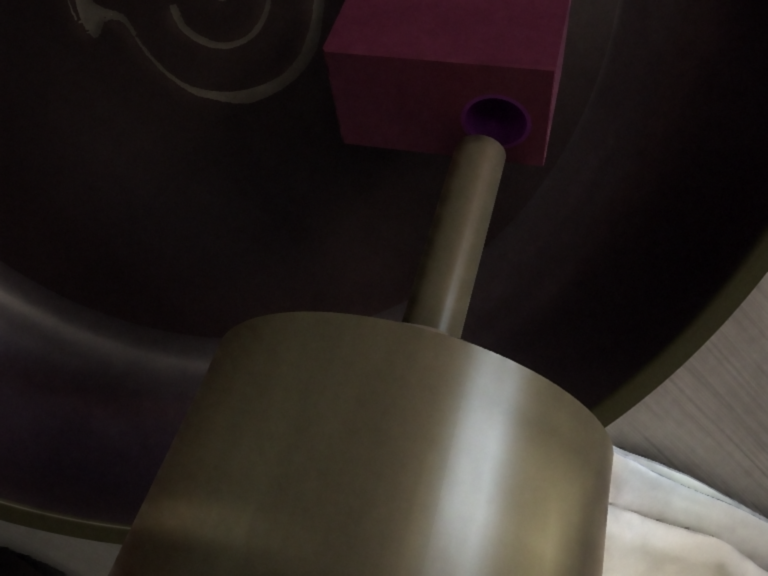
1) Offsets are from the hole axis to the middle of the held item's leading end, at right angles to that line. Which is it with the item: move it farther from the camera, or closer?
Move it closer to the camera, 5.9 mm.

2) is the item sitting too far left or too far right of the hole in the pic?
too far left
